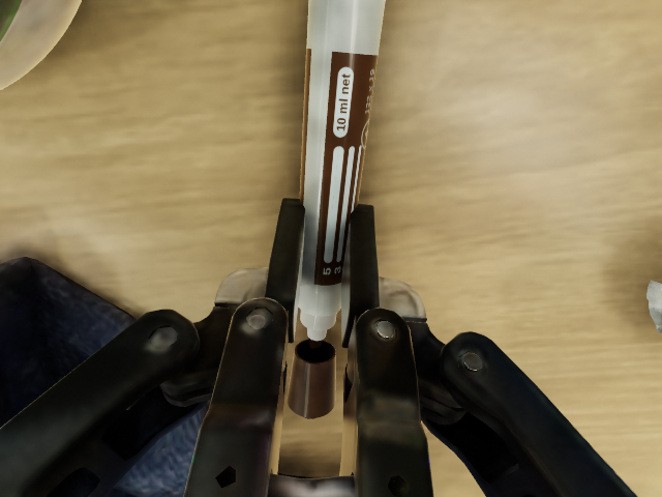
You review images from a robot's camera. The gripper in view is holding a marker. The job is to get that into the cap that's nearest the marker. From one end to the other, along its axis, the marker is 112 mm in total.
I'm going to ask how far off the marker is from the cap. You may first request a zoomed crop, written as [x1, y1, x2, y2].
[260, 250, 400, 390]
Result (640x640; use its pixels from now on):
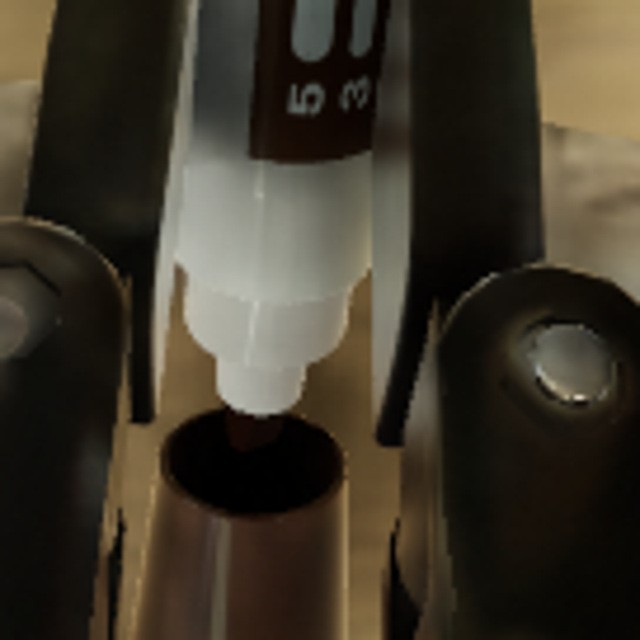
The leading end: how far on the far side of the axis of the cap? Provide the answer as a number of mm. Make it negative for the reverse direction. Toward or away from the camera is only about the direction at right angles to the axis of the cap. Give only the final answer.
-0.4
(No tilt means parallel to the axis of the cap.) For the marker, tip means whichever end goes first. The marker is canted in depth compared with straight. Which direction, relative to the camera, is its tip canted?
Away from the camera
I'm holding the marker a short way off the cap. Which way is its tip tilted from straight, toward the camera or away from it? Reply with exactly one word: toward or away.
away
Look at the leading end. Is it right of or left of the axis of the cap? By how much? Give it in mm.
Right, 0.3 mm
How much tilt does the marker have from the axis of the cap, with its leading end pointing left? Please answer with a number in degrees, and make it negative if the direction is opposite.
0.4
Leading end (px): [257, 448]
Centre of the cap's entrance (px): [253, 459]
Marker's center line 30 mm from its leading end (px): [286, 131]
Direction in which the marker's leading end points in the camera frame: [-0.09, 0.88, 0.46]
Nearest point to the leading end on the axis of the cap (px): [254, 445]
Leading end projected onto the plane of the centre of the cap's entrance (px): [256, 462]
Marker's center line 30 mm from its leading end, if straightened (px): [285, 111]
